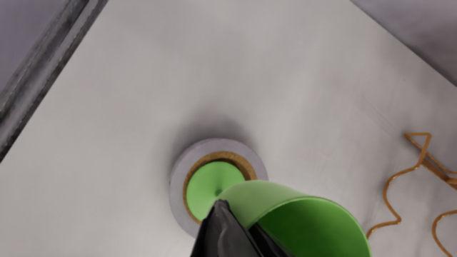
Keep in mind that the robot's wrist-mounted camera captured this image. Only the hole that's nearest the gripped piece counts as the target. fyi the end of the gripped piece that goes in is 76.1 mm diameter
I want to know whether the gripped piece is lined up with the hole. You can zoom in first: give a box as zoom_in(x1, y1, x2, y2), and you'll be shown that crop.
zoom_in(150, 130, 270, 250)
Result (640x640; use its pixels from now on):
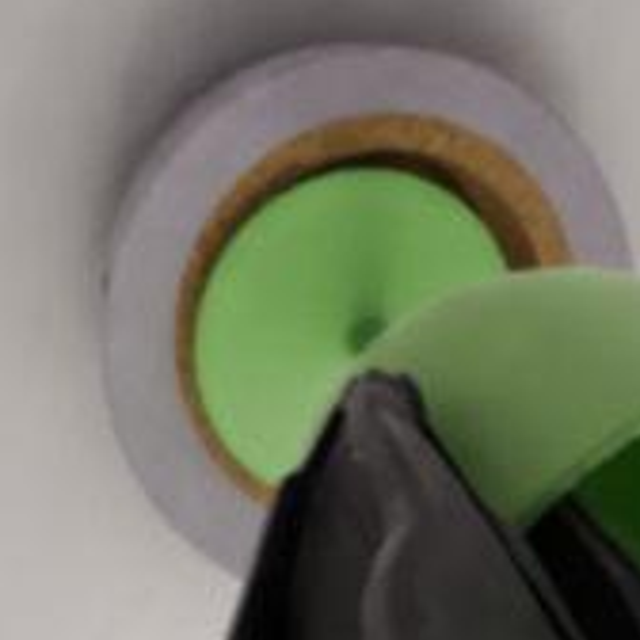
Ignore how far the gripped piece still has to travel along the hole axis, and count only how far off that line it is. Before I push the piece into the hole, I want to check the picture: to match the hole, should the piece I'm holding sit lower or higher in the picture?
higher
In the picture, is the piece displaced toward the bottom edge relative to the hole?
Yes
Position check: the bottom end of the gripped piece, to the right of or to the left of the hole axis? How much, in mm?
7.0 mm left
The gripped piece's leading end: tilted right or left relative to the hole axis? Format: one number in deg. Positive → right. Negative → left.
-1
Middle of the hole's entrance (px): (386, 320)
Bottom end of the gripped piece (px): (361, 333)
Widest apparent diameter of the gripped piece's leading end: 341 px
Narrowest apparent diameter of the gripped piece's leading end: 310 px
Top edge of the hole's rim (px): (387, 149)
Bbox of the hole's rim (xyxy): [214, 150, 545, 494]
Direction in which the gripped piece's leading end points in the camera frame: [-0.29, 0.04, 0.96]
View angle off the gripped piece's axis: 21°
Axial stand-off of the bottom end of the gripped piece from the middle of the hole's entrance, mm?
Hard to tell at this size: probably 0 to 23 mm. A closer look would help.
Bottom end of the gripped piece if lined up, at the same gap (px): (390, 324)
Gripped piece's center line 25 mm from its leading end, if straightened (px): (386, 364)
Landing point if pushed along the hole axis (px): (357, 329)
